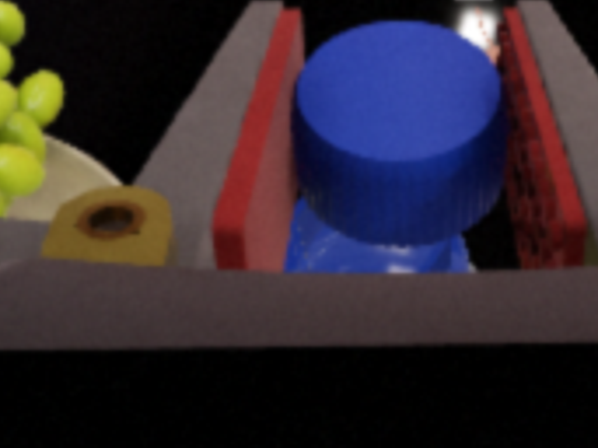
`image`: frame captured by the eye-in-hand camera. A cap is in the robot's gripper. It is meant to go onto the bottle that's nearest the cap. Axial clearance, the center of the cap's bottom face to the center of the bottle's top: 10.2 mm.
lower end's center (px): [401, 164]
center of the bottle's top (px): [368, 226]
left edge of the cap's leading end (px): [296, 171]
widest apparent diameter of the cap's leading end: 210 px
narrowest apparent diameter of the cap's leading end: 155 px
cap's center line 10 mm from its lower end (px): [399, 116]
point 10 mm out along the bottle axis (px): [364, 196]
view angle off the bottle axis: 26°
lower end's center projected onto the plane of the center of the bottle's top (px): [402, 197]
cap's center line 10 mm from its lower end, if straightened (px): [399, 128]
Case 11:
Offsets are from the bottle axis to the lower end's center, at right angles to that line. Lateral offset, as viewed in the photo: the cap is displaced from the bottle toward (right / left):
Right
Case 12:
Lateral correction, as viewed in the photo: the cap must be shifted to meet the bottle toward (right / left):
Left
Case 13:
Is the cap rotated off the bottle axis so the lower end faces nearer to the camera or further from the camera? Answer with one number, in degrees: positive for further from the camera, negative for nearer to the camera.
-12
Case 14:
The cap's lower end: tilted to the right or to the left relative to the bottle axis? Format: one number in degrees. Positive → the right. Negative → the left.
-1
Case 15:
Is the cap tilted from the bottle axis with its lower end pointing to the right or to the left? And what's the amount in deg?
1° left
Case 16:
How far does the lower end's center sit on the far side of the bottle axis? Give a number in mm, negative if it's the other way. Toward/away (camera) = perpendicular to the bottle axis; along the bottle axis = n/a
4.6
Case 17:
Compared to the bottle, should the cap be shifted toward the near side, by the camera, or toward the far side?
Toward the near side, 4.6 mm.
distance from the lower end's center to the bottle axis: 7.3 mm
